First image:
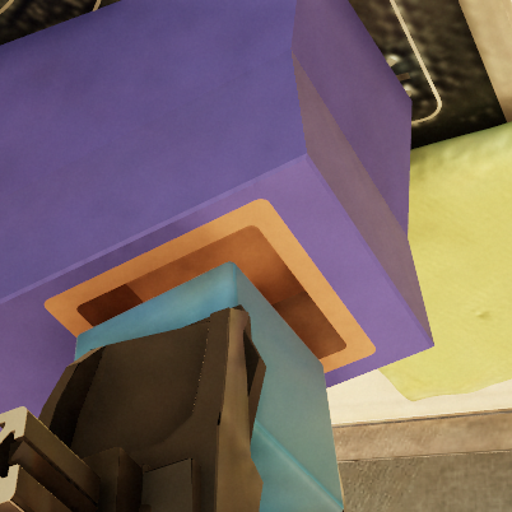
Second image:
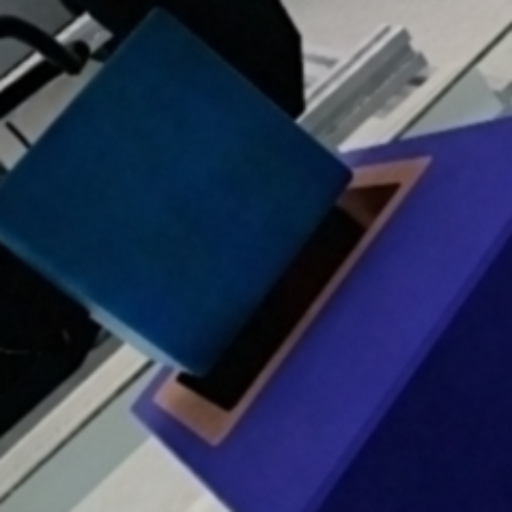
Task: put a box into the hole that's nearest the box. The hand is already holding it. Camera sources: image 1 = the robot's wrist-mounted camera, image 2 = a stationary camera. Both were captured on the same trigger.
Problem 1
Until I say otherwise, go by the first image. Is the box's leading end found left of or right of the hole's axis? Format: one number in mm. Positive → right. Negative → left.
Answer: -2.2

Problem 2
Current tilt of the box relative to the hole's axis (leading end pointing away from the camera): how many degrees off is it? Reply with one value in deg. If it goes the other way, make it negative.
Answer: 0

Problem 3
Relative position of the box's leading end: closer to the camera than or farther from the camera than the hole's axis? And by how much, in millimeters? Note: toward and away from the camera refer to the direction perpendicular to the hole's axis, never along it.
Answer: 0.1 mm closer

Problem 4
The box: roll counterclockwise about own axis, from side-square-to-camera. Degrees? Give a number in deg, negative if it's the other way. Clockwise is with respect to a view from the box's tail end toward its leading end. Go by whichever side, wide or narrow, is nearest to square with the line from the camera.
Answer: +32

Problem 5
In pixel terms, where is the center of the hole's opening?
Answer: (214, 327)

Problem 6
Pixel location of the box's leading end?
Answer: (202, 348)

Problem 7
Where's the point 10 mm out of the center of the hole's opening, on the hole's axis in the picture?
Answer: (216, 372)

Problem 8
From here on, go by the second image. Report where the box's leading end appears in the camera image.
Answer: (249, 273)

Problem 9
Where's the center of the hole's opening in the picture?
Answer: (280, 287)

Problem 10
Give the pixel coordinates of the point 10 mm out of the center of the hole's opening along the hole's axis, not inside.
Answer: (219, 240)

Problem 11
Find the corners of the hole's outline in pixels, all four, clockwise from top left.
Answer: (320, 191), (405, 180), (228, 415), (173, 379)

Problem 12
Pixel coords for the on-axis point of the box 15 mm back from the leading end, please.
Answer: (153, 198)

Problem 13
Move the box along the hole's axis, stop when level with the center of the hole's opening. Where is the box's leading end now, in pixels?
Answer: (279, 296)

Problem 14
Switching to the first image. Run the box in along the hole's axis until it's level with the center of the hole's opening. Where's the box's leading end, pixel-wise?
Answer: (201, 327)

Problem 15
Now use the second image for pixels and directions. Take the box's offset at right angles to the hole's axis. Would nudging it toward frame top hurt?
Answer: No

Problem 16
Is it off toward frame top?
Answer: No
